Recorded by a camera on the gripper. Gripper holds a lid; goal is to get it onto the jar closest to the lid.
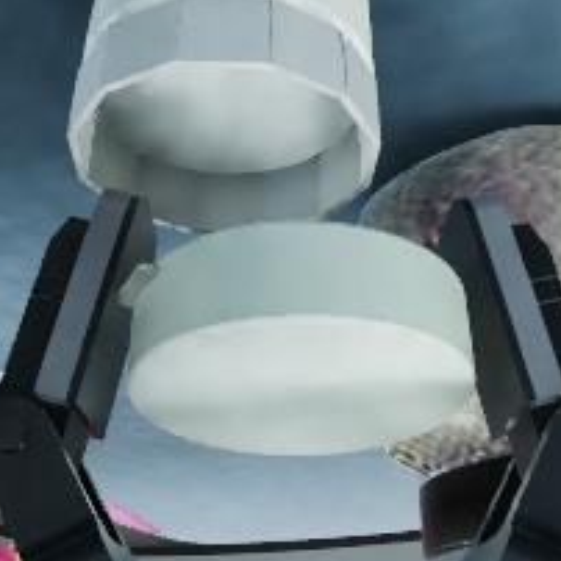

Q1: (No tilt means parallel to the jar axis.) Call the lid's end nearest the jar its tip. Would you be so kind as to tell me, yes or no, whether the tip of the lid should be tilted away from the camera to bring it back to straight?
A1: No
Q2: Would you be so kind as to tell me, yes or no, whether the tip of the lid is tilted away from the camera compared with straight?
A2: Yes
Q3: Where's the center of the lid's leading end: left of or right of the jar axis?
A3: Right
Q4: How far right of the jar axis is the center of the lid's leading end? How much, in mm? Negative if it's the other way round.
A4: 12.7
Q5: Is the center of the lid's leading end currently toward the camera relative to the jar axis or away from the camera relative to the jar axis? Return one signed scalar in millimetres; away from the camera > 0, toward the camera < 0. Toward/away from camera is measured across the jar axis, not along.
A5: 10.4
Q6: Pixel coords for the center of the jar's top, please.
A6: (223, 161)
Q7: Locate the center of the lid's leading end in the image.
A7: (299, 311)
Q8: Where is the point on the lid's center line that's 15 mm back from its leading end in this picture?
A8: (301, 396)
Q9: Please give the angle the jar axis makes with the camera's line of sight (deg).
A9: 57°
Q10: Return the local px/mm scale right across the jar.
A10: 6.0
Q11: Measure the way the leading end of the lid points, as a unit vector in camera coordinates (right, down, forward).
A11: [-0.05, -0.79, 0.61]
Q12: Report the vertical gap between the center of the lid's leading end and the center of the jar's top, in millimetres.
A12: 22.2 mm
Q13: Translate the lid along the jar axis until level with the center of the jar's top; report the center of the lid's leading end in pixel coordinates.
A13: (297, 195)
